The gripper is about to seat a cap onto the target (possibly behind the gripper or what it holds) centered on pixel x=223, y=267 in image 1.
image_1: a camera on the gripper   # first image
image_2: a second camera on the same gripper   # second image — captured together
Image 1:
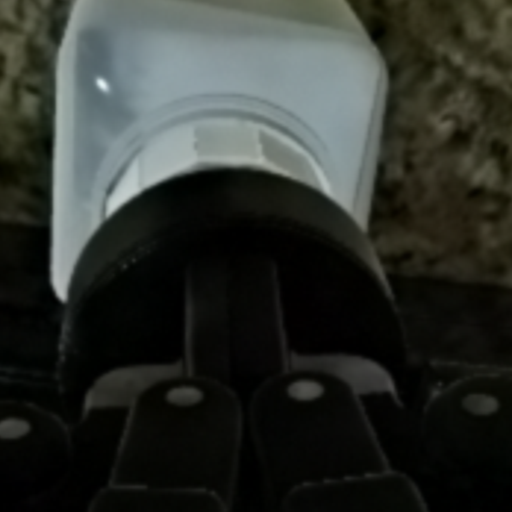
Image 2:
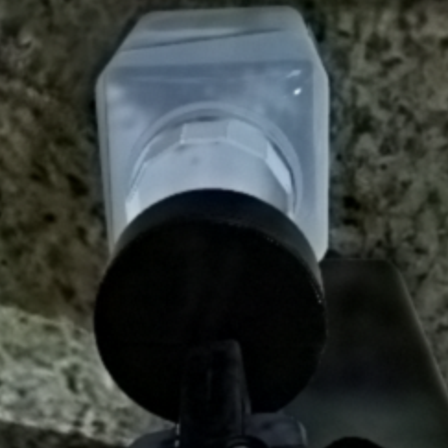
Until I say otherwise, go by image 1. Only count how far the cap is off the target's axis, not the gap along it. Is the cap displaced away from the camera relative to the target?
No
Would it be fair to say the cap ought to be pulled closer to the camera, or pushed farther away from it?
pushed
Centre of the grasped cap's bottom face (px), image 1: (226, 314)
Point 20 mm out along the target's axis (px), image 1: (228, 318)
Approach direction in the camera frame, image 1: [-0.03, -0.42, 0.91]
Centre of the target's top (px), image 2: (210, 218)
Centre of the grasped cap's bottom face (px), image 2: (213, 289)
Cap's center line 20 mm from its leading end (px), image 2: (208, 327)
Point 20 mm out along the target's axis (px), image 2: (207, 245)
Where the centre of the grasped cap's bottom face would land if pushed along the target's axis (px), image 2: (216, 241)
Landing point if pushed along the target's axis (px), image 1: (217, 234)
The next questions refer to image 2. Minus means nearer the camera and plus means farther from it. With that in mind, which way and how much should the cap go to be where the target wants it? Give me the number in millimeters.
-7.0 mm
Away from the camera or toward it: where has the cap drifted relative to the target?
Away from it
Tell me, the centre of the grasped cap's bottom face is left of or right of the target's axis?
Right
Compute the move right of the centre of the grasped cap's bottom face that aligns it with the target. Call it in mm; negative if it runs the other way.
-2.5
